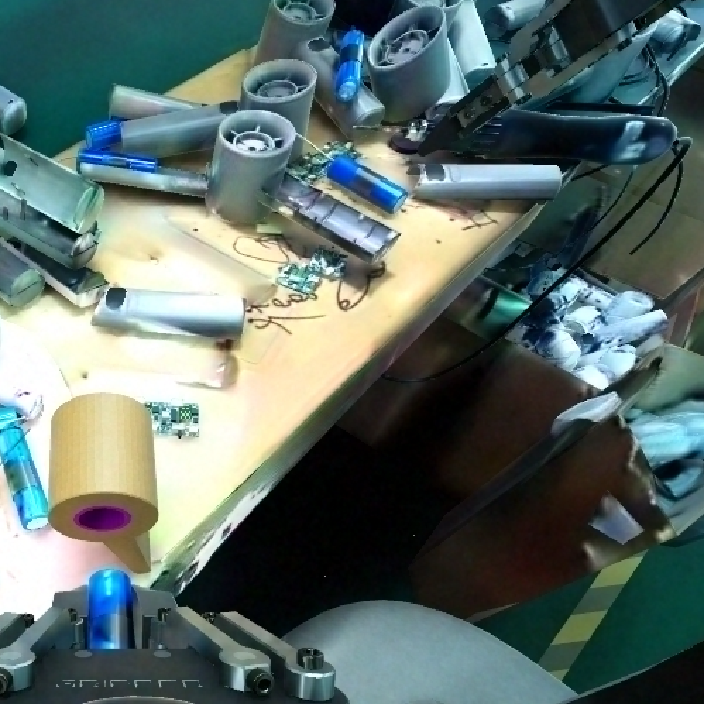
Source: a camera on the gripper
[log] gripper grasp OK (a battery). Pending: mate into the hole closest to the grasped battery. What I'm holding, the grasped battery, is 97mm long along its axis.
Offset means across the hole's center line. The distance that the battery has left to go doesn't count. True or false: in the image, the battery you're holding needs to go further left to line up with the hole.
True
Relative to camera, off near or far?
Far
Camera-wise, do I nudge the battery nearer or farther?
nearer
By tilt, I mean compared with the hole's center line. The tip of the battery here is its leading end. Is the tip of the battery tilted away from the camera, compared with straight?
Yes
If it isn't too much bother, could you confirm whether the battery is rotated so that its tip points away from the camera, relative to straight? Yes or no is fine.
Yes
